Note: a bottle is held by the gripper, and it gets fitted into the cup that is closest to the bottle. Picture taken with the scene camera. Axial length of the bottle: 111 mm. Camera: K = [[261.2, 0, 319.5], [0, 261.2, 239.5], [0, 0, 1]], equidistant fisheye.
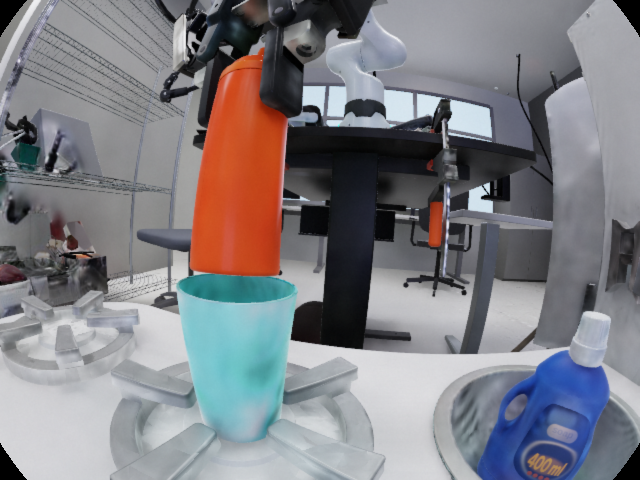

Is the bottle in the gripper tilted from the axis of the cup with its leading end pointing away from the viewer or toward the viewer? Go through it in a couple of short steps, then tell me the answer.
Leading end at (234, 273)
50 mm back along its center line: (246, 153)
If it were straight, that would be at (243, 146)
The difference has a component of 4.8 px away from the viewer
At about 0.62 px/mm, that's 4.8 / 0.62 = 7.7 mm
Its upper end leans asin(7.7 / 50) = 9° that way, so its leading end points toward the viewer
Answer: Toward
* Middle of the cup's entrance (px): (236, 285)
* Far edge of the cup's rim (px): (236, 273)
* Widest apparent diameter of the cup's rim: 115 px
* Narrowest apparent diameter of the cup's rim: 30 px
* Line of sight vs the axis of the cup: 76°
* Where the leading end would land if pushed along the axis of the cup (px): (234, 284)
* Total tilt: 9°
